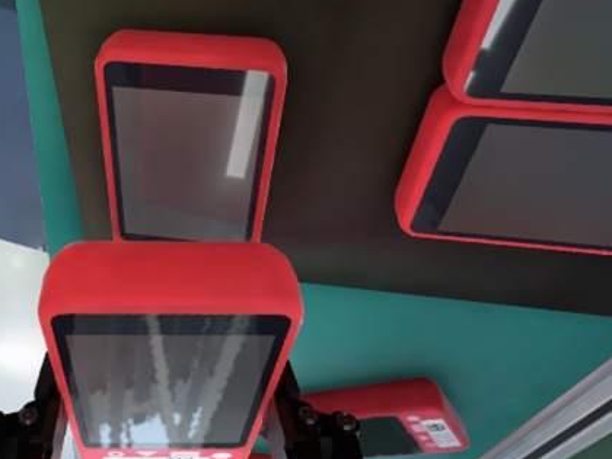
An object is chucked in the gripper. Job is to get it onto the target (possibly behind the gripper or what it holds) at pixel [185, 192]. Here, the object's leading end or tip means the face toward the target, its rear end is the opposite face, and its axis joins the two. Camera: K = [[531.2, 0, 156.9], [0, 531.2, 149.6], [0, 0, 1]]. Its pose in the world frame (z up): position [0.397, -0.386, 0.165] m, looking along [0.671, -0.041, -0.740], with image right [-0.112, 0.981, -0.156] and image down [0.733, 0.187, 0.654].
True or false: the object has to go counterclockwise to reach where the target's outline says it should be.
True.
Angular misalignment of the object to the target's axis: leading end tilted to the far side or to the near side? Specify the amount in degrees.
Near side, 1.7 degrees
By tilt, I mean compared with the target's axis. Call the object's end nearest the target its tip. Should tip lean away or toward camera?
away
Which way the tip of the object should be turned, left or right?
It should be turned to the right.
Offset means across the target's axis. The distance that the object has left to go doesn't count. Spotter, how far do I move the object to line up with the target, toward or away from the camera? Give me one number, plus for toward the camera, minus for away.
+14.9 mm
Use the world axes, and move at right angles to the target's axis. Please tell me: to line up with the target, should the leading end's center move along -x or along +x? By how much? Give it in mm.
-x, 14.9 mm
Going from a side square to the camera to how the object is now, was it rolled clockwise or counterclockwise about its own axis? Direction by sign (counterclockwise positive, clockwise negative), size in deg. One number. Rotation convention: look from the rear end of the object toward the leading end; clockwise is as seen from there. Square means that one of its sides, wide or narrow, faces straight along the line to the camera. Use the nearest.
-1.5
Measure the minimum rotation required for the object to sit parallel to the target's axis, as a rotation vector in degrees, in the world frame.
[9, -1, 0]
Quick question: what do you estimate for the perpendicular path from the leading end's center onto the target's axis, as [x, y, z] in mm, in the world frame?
[-14.9, -2.1, 0.0]
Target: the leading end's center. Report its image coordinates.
[165, 343]
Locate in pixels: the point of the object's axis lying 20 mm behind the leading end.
[166, 406]
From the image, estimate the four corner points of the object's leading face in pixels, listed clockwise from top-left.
[58, 236], [281, 236], [232, 410], [92, 410]
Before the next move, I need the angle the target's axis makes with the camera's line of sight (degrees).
46.2 degrees
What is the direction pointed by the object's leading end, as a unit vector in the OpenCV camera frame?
[0.00, -0.69, 0.72]
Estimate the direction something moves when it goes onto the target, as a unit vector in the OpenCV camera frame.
[0.16, -0.65, 0.74]
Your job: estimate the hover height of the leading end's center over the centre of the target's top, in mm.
54.3 mm
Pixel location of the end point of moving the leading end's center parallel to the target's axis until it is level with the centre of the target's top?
[184, 218]
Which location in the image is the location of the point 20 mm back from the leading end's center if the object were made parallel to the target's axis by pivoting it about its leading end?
[155, 404]
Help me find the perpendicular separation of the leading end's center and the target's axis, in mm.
15.0 mm
